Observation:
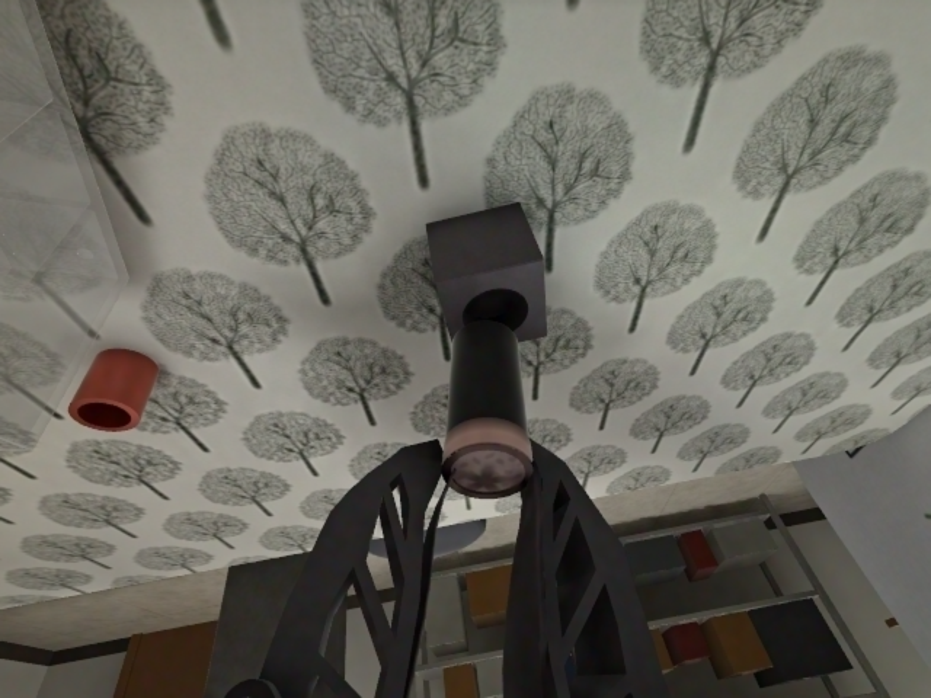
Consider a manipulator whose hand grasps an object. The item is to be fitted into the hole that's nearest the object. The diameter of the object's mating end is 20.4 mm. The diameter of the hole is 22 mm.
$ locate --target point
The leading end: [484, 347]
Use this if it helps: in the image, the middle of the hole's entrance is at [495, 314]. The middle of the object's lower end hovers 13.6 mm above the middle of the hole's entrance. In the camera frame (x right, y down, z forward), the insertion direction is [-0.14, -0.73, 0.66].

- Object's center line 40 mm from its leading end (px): [487, 452]
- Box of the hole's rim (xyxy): [462, 288, 528, 337]
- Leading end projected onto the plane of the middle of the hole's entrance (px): [477, 316]
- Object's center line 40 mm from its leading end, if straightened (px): [512, 464]
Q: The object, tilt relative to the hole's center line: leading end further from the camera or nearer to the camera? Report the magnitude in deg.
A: Further, 10°
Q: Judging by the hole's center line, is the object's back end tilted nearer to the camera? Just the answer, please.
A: Yes
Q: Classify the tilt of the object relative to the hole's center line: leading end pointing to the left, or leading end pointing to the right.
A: Right
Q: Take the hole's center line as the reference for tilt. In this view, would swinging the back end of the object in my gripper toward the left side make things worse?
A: Yes
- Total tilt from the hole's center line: 13°
